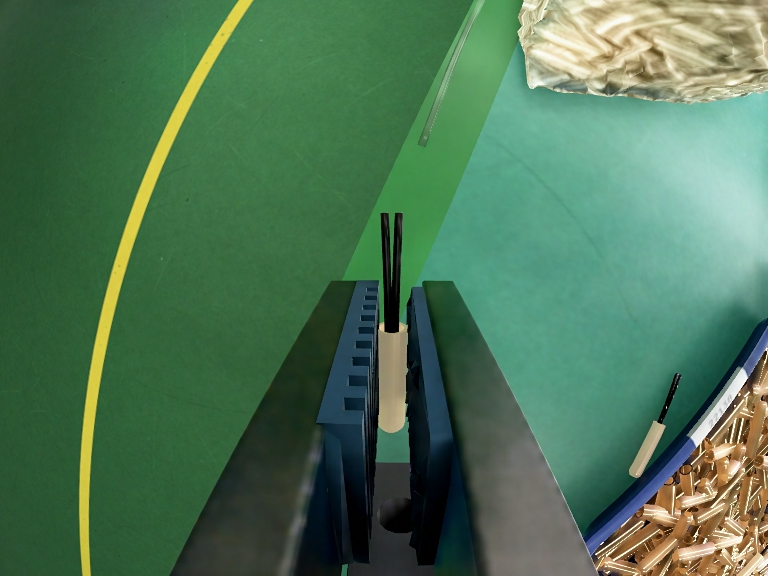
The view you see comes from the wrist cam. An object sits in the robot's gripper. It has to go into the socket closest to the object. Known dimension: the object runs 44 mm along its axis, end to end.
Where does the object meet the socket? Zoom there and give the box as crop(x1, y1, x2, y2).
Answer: crop(250, 266, 560, 576)
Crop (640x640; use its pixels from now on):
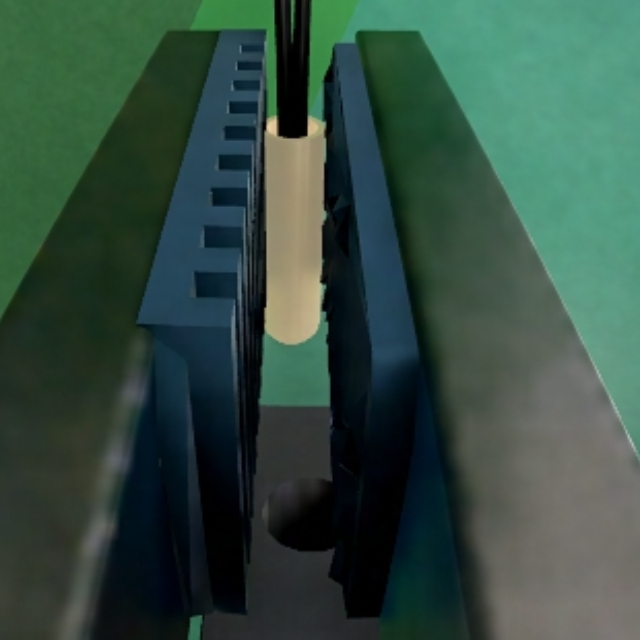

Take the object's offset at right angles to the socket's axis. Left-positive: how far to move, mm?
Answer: -3 mm

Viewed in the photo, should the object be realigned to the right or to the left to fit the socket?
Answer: Right

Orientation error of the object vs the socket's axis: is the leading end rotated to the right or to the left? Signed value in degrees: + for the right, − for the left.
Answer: 0

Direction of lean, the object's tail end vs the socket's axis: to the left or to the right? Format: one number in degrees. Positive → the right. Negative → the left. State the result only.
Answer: 0

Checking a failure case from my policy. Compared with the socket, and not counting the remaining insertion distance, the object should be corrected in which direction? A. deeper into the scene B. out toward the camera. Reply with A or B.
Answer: B

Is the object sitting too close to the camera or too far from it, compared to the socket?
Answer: Too far

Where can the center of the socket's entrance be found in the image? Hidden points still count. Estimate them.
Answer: x=311, y=513

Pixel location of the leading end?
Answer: x=291, y=332

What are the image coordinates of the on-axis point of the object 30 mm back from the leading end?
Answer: x=292, y=51

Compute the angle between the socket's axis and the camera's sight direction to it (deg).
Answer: 38°

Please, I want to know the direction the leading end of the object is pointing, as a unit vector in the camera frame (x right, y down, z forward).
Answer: [0.00, 0.95, 0.31]

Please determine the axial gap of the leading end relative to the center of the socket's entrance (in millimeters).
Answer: 26 mm

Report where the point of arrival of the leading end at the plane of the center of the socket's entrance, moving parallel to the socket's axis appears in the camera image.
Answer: x=288, y=493
